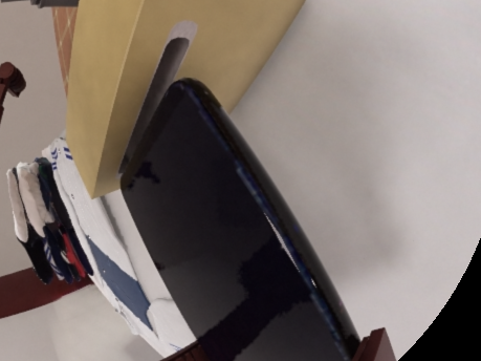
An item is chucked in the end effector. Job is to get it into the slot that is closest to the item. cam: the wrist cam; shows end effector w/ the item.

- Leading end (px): (144, 139)
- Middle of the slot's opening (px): (144, 124)
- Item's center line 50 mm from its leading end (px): (206, 257)
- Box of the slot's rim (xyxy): [116, 37, 192, 175]
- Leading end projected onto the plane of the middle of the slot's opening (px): (141, 133)
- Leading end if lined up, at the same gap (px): (148, 129)
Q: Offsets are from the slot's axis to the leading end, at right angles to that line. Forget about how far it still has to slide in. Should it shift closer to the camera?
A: Yes
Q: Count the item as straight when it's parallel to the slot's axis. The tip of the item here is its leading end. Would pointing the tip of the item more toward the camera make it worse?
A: No
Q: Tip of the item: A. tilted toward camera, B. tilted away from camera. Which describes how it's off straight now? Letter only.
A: B
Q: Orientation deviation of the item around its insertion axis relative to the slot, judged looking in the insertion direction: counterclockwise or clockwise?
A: clockwise
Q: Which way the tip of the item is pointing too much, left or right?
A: It points too much to the right.
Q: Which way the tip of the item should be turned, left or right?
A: It should be turned to the left.
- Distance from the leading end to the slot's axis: 6.1 mm
